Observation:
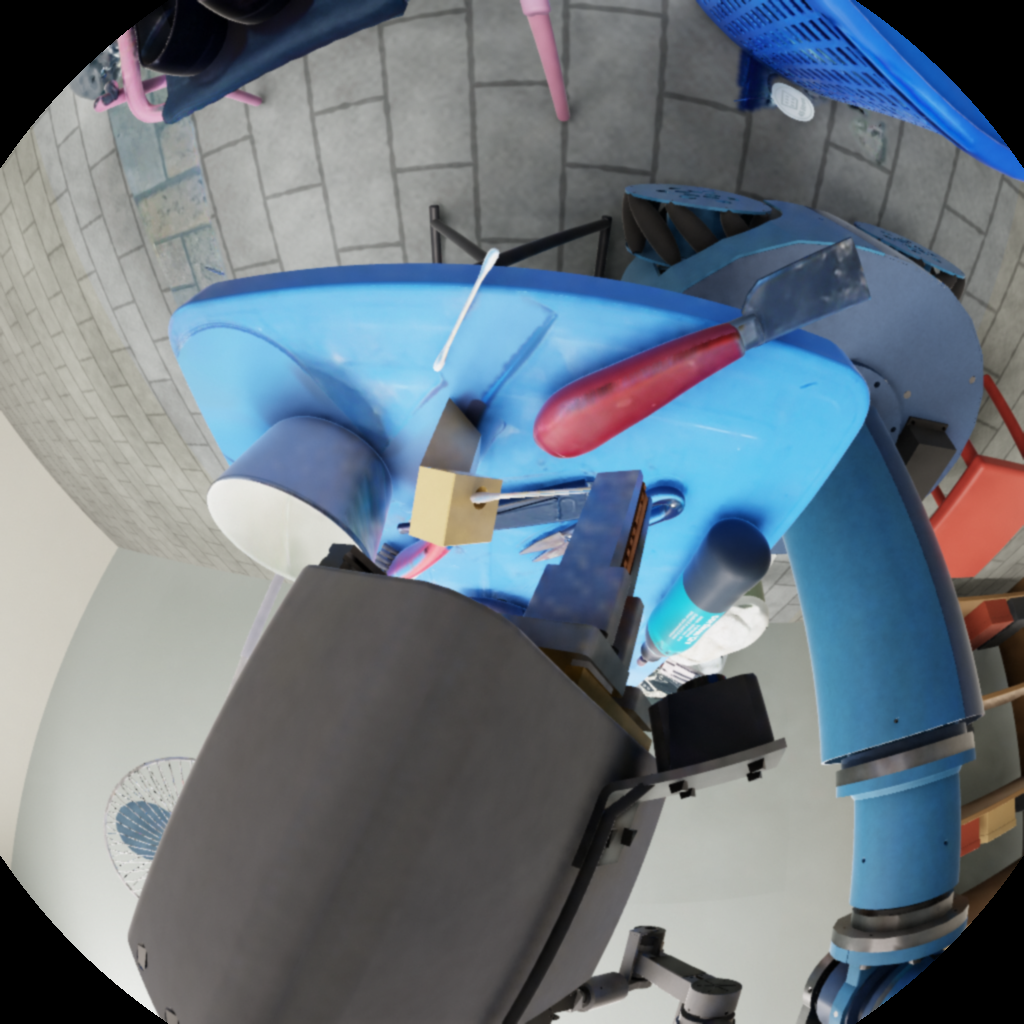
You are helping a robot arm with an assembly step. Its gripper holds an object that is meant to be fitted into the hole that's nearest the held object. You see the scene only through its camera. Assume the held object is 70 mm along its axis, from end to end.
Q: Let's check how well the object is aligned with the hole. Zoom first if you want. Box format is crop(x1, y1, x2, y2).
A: crop(450, 460, 550, 560)
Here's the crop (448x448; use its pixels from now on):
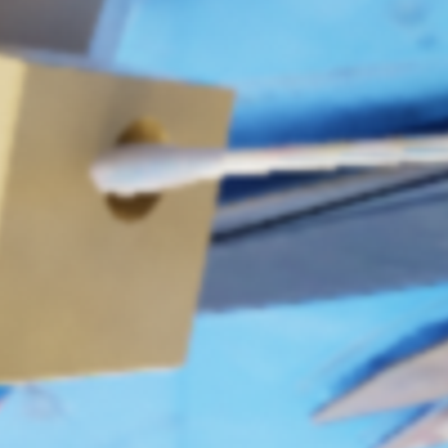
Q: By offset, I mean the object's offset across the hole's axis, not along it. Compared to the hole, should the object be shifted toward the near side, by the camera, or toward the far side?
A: Toward the far side, 7 mm.
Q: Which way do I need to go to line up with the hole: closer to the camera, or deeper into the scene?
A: Deeper into the scene.
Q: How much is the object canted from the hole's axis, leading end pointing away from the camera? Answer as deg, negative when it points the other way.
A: +3
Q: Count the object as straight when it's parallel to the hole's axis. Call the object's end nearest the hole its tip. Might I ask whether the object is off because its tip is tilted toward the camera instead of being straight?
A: No
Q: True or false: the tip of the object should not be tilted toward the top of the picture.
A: False
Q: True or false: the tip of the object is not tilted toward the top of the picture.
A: True
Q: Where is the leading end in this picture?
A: (96, 171)
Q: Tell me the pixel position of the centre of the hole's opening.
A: (138, 170)
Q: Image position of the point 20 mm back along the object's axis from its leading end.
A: (274, 157)
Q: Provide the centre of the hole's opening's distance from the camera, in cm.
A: 18.4 cm
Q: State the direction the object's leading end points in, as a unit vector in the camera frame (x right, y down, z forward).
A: [-0.84, 0.04, 0.55]
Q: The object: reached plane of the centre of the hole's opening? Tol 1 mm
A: yes
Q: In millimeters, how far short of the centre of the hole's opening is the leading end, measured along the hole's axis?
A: 0 mm
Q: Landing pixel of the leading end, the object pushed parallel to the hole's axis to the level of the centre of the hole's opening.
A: (93, 171)
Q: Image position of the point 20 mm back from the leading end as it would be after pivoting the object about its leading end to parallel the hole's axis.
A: (273, 216)
